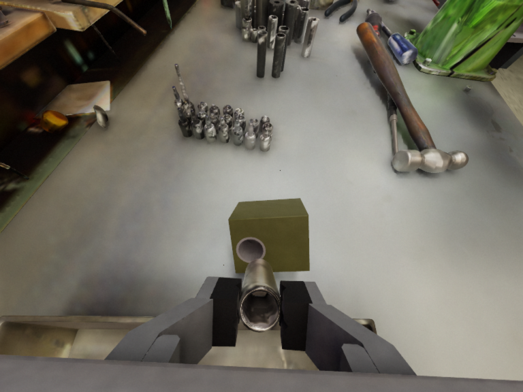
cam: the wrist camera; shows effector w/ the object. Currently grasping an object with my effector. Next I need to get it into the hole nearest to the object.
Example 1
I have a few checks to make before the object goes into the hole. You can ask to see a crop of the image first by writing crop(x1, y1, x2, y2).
crop(130, 162, 360, 392)
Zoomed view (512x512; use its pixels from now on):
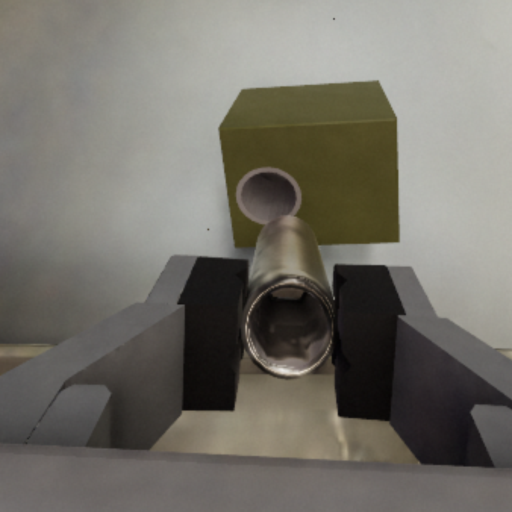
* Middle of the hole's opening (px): [268, 196]
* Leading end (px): [286, 245]
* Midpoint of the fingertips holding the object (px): [290, 290]
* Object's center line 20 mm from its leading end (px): [287, 268]
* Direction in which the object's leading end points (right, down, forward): [-0.02, 0.11, 0.99]
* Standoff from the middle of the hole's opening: 25.7 mm
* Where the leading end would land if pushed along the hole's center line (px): [292, 197]

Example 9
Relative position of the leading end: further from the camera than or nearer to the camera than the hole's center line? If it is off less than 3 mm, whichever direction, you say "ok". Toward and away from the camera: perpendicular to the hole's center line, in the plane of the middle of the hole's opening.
ok

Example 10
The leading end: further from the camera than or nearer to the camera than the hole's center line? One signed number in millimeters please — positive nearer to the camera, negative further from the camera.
1.4

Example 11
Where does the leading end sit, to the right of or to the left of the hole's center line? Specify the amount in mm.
8.1 mm right

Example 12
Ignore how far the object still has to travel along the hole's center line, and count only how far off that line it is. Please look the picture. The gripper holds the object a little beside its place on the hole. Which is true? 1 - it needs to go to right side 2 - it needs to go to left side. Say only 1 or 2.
2

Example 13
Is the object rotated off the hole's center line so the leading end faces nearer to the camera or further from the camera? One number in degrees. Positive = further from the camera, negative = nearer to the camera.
22

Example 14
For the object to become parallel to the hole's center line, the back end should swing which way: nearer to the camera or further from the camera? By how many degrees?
22 degrees further

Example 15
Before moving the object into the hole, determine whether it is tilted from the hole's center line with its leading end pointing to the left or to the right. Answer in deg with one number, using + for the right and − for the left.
-1
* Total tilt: 22 degrees
